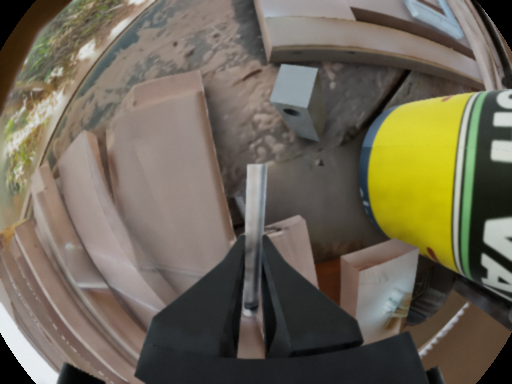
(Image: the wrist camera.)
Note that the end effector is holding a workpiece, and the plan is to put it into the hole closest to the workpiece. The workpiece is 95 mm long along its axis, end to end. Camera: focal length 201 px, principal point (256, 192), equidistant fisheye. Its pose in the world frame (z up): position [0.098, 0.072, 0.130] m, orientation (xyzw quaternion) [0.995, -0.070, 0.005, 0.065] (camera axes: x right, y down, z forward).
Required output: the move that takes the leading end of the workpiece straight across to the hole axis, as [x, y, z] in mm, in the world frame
[10.3, -4.8, -11.6]
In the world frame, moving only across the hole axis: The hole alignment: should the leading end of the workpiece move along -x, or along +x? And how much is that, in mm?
10.3 mm +x
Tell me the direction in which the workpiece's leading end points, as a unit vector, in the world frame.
[0.18, 0.98, -0.01]
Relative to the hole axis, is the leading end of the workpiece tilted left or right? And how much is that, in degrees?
15° left
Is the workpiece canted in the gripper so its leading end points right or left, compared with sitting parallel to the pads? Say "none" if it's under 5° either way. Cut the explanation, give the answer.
none
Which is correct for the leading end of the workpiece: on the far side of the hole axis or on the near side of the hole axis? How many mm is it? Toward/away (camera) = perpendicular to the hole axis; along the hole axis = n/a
12.4 mm to the near side
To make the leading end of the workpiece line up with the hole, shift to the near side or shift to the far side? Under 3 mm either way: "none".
Far side
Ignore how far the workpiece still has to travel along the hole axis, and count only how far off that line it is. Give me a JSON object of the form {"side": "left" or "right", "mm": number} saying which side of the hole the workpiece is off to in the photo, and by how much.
{"side": "left", "mm": 10.6}
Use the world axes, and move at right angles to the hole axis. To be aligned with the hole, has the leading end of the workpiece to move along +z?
No
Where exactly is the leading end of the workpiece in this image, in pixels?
(257, 163)
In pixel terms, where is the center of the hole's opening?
(292, 112)
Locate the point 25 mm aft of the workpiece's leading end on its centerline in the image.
(255, 209)
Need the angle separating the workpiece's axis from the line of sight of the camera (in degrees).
88
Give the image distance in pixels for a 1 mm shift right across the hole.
1.7
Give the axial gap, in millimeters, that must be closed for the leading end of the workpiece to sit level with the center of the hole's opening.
36.3 mm
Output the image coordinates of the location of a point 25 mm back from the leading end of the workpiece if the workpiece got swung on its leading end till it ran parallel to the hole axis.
(243, 207)
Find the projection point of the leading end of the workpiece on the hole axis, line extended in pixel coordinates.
(275, 169)
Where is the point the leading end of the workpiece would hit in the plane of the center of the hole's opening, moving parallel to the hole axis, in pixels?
(276, 100)
